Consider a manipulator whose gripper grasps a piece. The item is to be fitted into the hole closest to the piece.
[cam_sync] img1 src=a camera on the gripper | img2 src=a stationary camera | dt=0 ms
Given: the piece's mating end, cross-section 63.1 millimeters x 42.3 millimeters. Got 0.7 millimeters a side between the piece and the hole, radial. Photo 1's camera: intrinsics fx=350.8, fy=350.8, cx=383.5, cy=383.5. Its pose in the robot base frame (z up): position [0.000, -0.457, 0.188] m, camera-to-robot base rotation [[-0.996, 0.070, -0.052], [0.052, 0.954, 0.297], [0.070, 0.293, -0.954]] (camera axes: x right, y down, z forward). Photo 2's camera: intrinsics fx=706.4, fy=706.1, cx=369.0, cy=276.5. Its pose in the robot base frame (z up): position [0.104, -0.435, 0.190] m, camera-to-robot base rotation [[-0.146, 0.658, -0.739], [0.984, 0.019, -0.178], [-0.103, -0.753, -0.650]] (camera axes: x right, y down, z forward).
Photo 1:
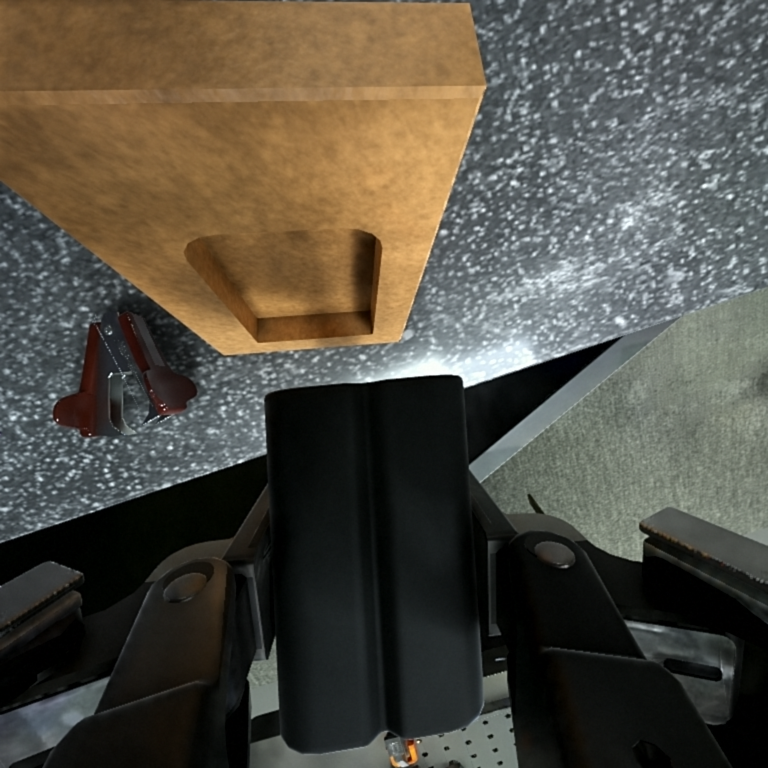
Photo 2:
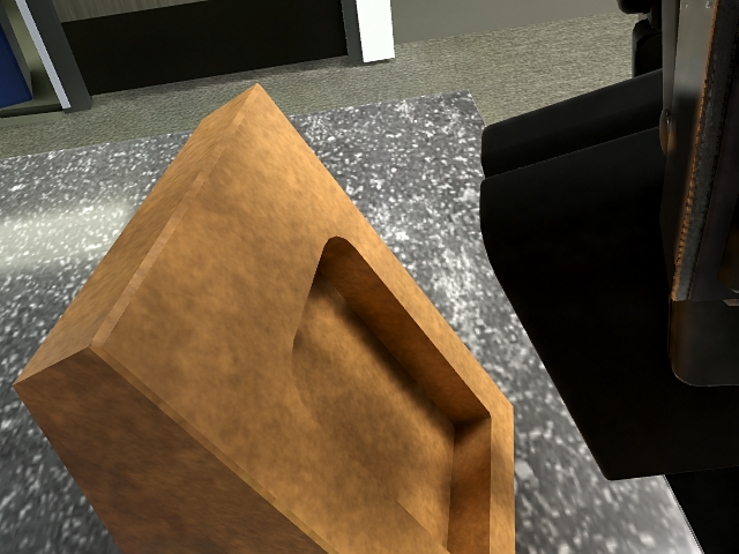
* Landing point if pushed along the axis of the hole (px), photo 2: (415, 347)
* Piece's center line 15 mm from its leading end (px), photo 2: (620, 276)
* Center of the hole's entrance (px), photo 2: (409, 403)
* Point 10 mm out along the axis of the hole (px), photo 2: (454, 387)
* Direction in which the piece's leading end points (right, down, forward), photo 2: [-0.87, 0.29, 0.40]
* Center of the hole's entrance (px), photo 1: (303, 301)
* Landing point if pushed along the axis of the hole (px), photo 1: (354, 297)
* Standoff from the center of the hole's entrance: 28.7 mm
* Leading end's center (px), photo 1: (363, 392)
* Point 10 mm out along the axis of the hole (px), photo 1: (305, 333)
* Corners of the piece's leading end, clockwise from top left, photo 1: (252, 389), (472, 369), (419, 394), (305, 404)
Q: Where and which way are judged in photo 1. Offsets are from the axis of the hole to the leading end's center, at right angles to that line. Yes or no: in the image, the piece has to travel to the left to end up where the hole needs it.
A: Yes
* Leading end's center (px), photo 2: (541, 299)
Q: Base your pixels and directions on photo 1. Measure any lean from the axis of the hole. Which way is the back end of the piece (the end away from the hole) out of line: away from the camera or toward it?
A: Away from the camera
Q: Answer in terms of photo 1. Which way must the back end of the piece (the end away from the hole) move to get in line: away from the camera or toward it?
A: Toward it
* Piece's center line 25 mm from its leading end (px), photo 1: (372, 483)
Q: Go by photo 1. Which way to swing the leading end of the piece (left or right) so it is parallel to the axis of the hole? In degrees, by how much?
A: 0.5° right
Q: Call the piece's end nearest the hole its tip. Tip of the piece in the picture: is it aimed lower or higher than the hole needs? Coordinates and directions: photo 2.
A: higher
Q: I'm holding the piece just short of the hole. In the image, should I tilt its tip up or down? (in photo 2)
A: Down
